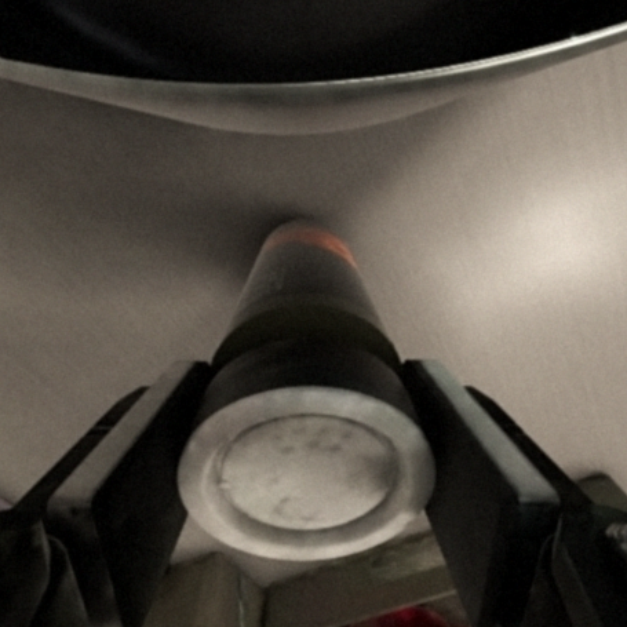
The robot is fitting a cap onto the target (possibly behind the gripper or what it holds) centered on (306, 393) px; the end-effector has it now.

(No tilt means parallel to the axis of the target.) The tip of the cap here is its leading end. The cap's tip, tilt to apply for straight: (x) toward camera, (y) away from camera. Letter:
y
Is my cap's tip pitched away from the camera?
No.
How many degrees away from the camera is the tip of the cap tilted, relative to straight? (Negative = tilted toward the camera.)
-2°
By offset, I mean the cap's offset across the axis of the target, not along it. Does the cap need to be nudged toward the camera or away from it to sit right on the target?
Toward it
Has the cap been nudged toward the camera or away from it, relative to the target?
Away from it
